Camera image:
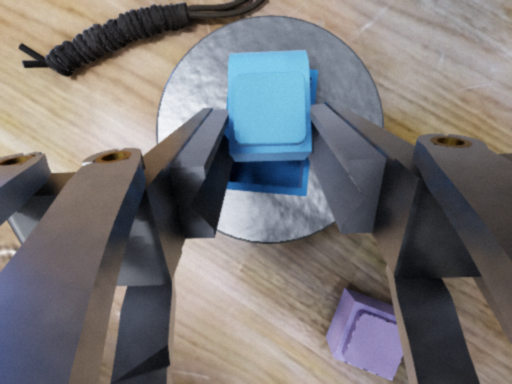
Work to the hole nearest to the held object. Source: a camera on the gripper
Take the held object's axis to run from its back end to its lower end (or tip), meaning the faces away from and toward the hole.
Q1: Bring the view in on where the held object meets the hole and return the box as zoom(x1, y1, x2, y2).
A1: zoom(140, 0, 410, 270)
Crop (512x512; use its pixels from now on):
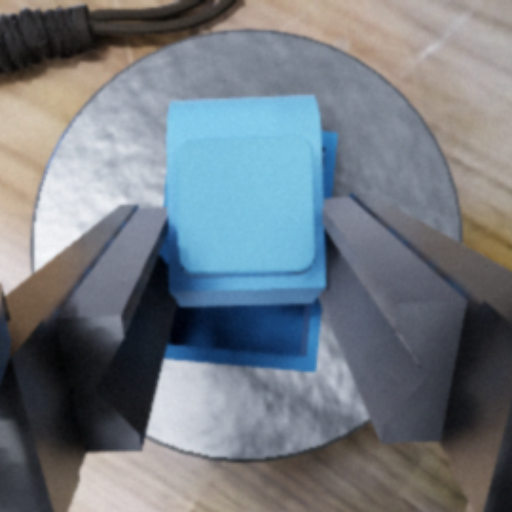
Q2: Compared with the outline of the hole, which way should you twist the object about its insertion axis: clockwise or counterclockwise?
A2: Twist it clockwise.
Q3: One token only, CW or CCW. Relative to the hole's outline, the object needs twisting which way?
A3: CW
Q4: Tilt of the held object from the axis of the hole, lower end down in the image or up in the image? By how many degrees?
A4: down, 3°
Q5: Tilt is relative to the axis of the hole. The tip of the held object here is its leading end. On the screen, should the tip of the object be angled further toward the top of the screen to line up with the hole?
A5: Yes
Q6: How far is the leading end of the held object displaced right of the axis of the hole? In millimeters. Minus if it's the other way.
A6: 0
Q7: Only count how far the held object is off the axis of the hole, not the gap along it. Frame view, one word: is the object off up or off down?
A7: up
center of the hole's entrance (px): [242, 246]
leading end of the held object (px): [243, 207]
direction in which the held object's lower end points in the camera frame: [0.04, 0.05, 1.00]
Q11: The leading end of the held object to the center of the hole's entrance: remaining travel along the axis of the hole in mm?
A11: Hard to tell from nearly end-on: about 0 to 14 mm. A look from the side would settle it.
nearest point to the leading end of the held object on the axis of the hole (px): [243, 239]
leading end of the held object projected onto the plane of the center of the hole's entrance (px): [243, 215]
